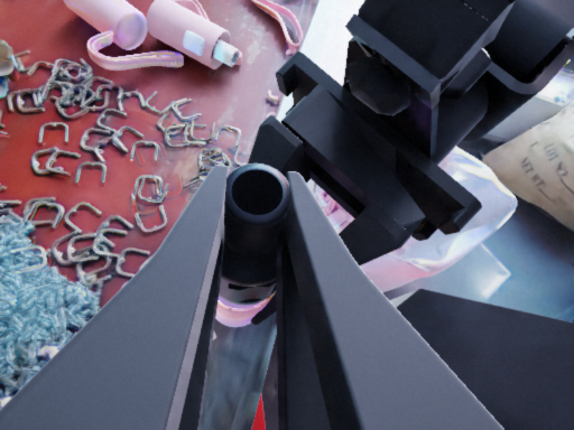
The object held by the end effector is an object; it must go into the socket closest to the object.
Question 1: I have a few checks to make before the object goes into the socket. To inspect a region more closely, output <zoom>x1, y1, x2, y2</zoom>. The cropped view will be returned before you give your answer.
<zoom>130, 120, 330, 320</zoom>
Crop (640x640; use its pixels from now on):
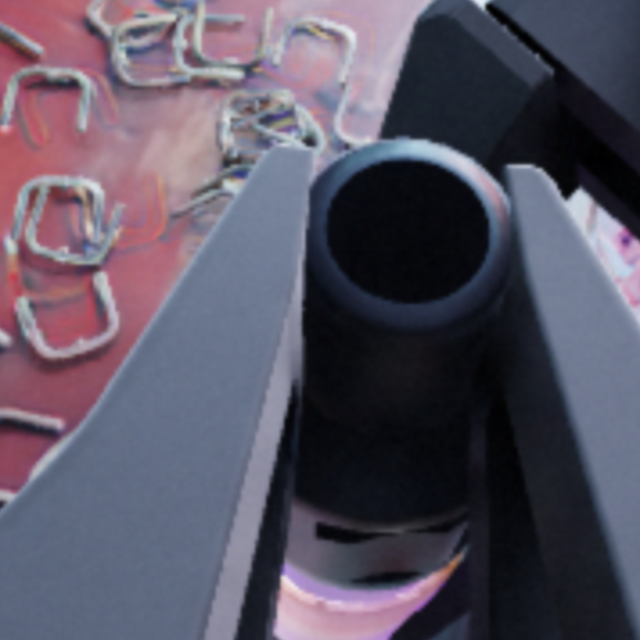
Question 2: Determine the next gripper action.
Shift the object 0.0039 m toward the top of the picture. Then slide it straight in.
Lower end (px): (370, 462)
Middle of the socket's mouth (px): (359, 496)
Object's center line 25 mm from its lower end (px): (383, 380)
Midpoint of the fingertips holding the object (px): (402, 213)
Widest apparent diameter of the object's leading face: 261 px
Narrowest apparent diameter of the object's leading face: 249 px
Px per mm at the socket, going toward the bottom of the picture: 7.4
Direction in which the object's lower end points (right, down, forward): [-0.15, 0.41, 0.90]
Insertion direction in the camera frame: [-0.17, 0.39, 0.90]
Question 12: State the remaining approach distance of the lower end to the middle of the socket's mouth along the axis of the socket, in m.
Hard to tell when looking along the axis: roughly 0.0210 to 0.0370 m. A look from the side would help.
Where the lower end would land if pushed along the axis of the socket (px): (356, 525)
